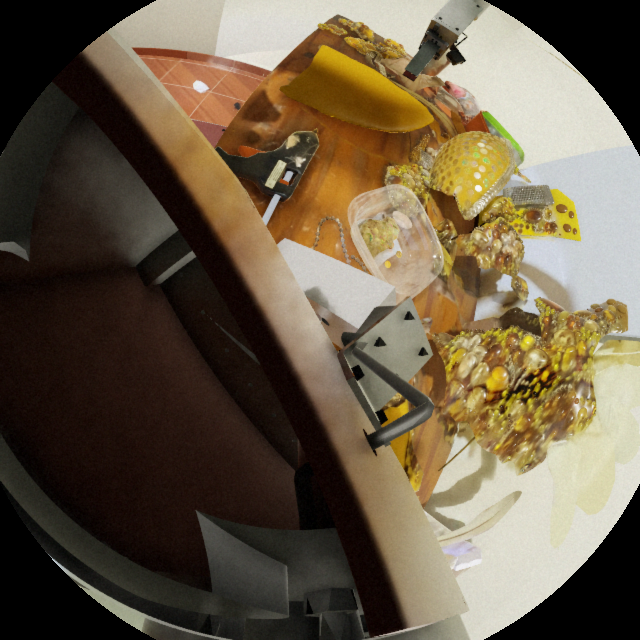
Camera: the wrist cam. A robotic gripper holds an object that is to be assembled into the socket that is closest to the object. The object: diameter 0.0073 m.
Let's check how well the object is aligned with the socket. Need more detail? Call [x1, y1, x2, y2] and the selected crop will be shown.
[260, 260, 360, 360]
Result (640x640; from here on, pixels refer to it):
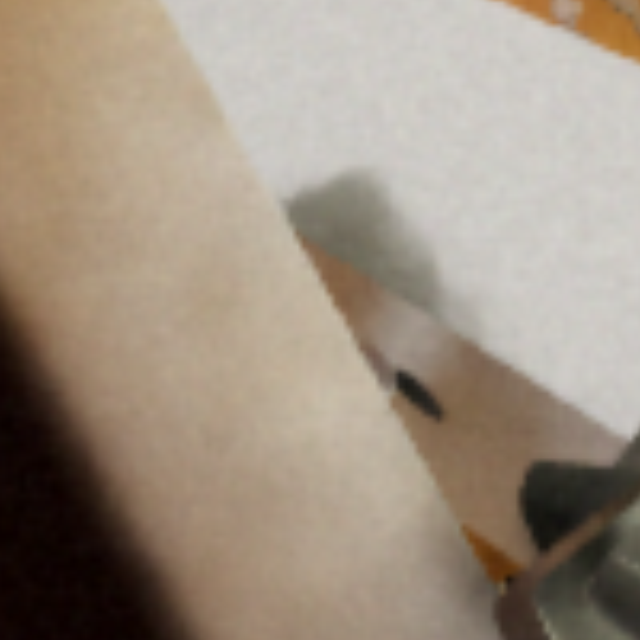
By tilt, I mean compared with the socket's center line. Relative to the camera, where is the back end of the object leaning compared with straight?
Toward the camera
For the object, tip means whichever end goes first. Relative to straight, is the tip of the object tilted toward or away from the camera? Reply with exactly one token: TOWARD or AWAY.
AWAY
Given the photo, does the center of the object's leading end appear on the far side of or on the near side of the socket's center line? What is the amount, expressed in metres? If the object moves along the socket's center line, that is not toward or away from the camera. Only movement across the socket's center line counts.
Can't tell exactly from this view: somewhere between 0.003 m to the near side and 0.009 m to the far side. I'd look again from closer, or from another side.
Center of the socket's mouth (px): (415, 392)
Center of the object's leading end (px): (376, 366)
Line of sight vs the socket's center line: 75°
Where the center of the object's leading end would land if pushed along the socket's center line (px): (383, 358)
